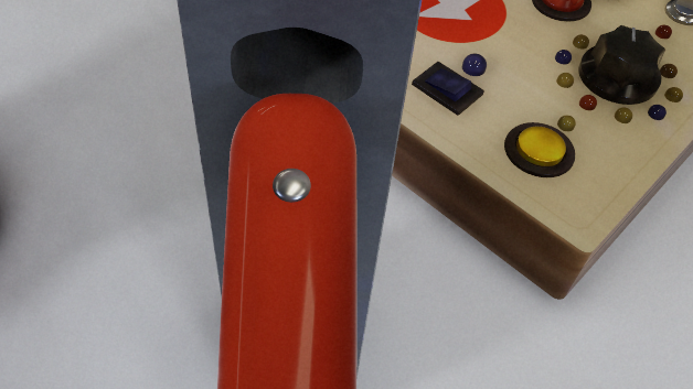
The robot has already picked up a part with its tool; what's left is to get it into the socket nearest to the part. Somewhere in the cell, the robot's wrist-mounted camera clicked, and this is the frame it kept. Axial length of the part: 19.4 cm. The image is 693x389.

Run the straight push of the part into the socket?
Not yet. Tilt the part's tail end 5° left and 9° closer to the camera, pivoting on its leading end. Then guide it straight in.
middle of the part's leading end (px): [294, 99]
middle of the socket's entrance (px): [296, 69]
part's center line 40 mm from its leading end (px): [287, 376]
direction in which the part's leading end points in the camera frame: [0.04, -0.87, 0.49]

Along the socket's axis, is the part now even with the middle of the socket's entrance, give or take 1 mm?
no
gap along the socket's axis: 6.7 mm
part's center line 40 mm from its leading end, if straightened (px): [261, 355]
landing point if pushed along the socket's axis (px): [298, 67]
